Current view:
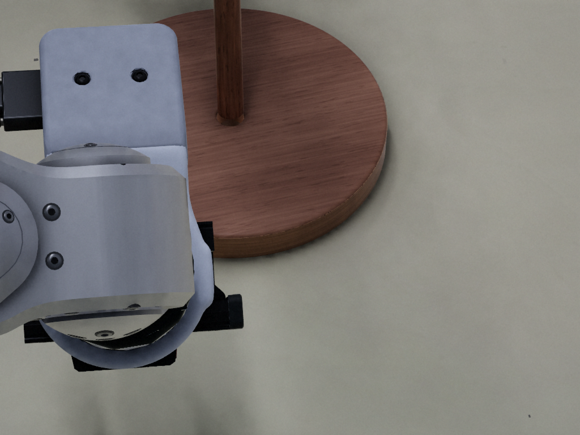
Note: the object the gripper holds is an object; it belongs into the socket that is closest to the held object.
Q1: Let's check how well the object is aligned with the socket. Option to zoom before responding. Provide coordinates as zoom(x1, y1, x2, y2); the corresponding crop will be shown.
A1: zoom(180, 30, 290, 140)
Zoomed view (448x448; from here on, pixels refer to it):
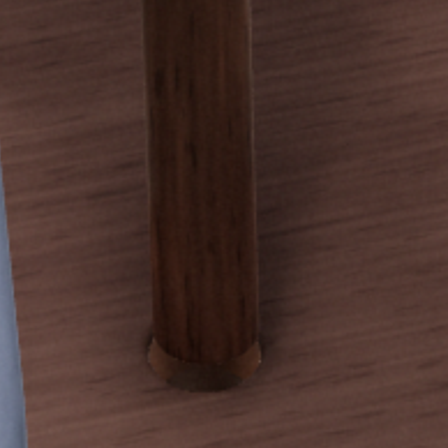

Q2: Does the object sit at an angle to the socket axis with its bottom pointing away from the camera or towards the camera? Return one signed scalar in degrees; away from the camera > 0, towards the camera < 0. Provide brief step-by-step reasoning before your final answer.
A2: If it were straight, the object would be seen about 43° from end-on
It's seen about 54° from end-on
Its top leans 54 - 43 = 11° away from the camera, so its bottom points towards the camera
Answer: -11

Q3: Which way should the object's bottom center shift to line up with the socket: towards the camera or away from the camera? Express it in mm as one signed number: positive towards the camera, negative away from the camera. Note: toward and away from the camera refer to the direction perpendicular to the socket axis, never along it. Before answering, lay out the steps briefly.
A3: Bottom at [206, 335], socket at [204, 348]
Gap along the axis ≈ 3.9 mm
Pushed straight in, it lands at [206, 359]
Its miss has a component of 10.8 px towards the camera
Scale that way ≈ 6.44 px/mm
Offset = 10.8 / 6.44 = 1.7 mm
Answer: -1.7

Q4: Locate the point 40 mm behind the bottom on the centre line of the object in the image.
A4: [195, 40]

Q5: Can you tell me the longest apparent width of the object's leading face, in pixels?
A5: 106 px

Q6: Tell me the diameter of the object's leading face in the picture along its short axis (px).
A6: 63 px

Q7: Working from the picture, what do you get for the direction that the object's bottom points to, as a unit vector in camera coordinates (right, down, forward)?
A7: [0.01, 0.77, 0.64]

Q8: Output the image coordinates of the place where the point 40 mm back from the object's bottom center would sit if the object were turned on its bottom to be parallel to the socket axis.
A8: [204, 82]

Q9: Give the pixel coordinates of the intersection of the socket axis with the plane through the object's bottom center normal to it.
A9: [204, 324]
